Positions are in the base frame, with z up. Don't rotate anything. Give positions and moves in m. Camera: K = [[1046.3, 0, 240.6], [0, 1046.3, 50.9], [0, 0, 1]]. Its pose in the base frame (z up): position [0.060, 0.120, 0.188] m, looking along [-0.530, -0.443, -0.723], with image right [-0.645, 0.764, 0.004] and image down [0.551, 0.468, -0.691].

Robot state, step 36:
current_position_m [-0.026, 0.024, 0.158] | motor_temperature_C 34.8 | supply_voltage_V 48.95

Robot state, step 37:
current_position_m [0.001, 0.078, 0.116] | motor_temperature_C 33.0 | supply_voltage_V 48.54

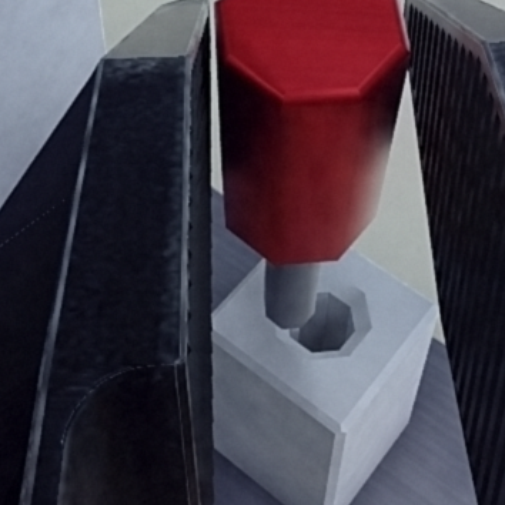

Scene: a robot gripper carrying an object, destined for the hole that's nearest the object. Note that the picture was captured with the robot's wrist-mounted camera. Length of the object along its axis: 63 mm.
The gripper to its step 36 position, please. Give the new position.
[-0.026, 0.024, 0.158]
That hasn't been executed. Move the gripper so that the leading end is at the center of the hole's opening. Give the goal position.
[-0.006, 0.078, 0.108]
